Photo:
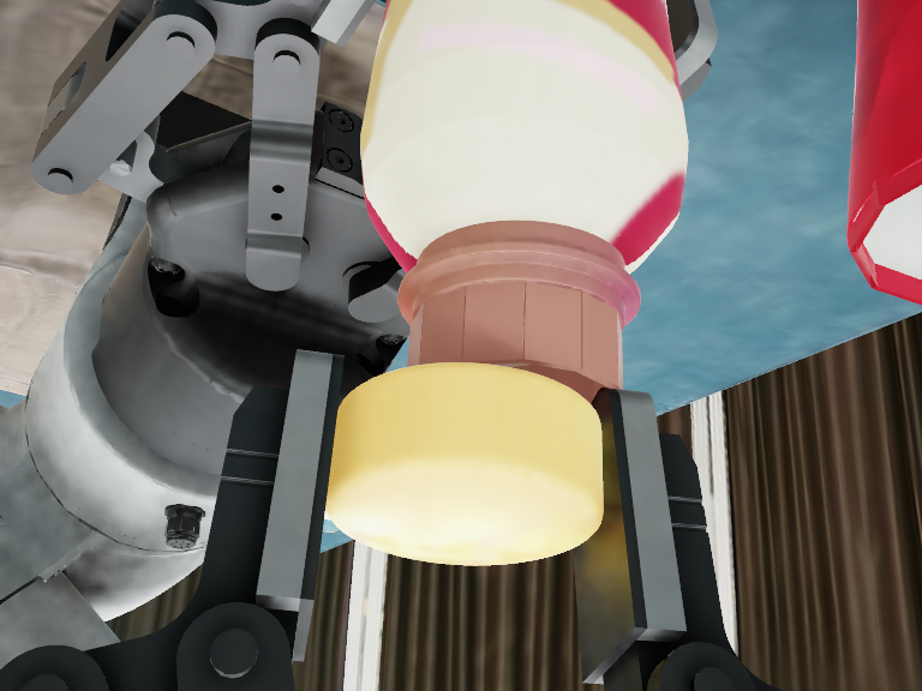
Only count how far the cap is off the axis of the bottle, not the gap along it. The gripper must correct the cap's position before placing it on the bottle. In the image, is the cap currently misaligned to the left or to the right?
To the left
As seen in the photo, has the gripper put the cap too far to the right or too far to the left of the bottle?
It has put it too far to the left.
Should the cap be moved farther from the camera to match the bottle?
Yes
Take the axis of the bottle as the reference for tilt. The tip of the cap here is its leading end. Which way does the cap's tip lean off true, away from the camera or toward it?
Away
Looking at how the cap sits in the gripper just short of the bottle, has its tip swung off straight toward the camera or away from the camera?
Its tip has swung 7° away from the camera.
